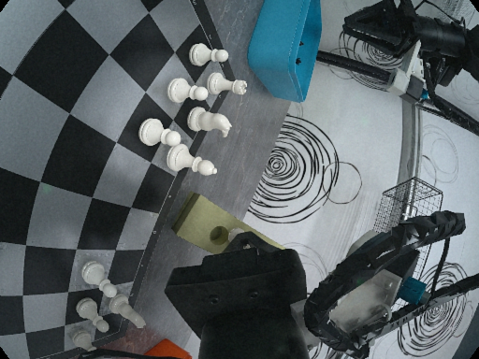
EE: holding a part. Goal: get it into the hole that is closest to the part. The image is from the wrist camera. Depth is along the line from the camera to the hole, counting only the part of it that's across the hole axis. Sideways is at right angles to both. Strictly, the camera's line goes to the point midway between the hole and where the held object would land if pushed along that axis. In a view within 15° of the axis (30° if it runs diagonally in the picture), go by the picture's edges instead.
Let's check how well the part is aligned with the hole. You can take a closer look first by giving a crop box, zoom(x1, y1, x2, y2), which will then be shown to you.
zoom(180, 170, 280, 270)
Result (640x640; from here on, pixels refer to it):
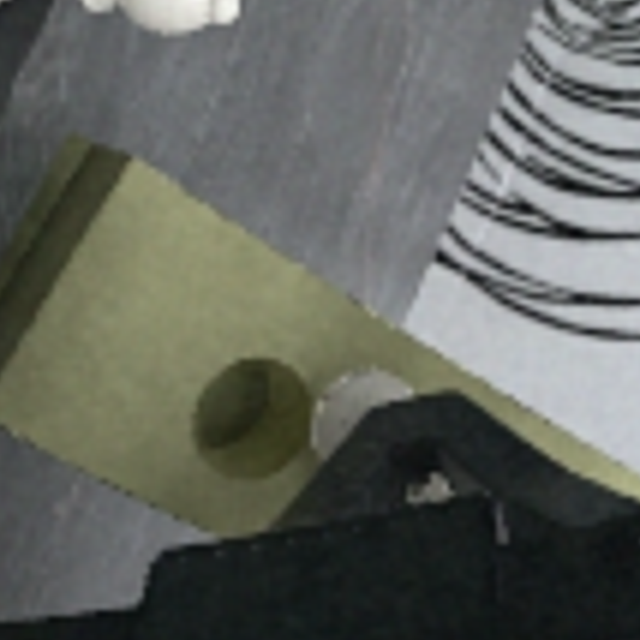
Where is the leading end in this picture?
(356, 417)
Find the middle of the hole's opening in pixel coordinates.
(253, 420)
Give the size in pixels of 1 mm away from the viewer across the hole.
5.4
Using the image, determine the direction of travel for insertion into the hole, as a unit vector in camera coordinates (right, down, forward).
[-0.49, -0.04, 0.87]
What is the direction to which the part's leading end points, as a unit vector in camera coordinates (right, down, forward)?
[-0.50, -0.12, 0.86]
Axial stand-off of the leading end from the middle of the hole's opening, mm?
6.4 mm
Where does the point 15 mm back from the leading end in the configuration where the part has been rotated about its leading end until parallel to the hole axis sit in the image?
(403, 444)
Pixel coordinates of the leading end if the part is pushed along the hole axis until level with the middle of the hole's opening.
(338, 407)
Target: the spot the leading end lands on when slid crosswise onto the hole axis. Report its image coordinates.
(270, 431)
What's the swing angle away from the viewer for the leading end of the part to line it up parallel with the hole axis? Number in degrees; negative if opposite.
+3.4
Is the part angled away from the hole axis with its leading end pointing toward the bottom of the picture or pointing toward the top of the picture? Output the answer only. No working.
Up
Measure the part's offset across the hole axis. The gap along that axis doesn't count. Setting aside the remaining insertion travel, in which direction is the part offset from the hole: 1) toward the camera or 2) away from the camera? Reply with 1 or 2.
2
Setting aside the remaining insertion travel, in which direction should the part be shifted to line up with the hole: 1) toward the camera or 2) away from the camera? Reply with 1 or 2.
1
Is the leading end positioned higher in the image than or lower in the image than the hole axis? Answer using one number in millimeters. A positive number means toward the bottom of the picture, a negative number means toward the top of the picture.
-9.3
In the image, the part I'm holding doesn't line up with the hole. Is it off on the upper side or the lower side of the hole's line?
upper
